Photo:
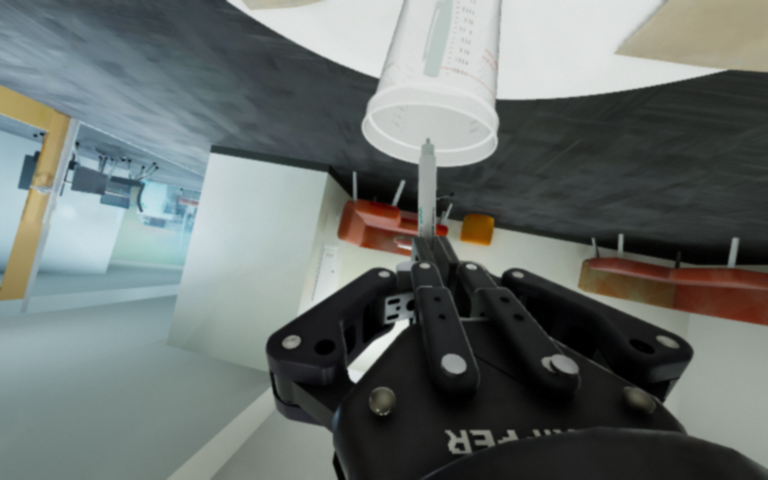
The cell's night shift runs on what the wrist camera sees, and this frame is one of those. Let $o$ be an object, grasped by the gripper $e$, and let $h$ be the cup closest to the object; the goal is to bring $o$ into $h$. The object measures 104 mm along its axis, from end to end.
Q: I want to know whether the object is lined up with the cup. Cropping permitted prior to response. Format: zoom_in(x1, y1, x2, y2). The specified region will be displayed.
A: zoom_in(330, 0, 610, 280)
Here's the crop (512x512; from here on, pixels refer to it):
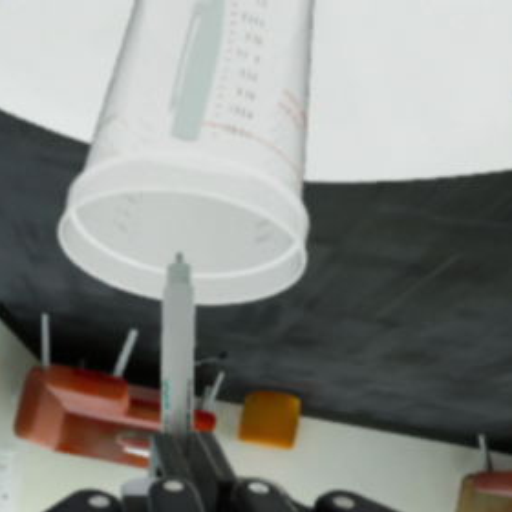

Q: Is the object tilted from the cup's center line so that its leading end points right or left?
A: Left

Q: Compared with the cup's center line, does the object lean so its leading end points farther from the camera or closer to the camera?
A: Farther

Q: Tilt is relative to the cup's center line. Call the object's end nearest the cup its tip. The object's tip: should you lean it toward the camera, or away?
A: toward

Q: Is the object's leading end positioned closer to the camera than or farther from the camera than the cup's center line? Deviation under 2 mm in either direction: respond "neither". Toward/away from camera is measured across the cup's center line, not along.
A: Closer
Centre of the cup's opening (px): (176, 259)
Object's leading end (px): (179, 252)
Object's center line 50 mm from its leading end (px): (177, 380)
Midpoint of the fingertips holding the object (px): (179, 458)
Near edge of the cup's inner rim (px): (188, 194)
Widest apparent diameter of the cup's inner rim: 242 px
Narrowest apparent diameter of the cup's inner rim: 107 px
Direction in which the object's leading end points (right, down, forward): [0.04, -0.98, 0.20]
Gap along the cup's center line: 0.5 mm
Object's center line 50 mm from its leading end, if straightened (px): (155, 382)
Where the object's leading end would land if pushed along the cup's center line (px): (179, 251)
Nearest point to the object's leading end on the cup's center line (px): (176, 260)
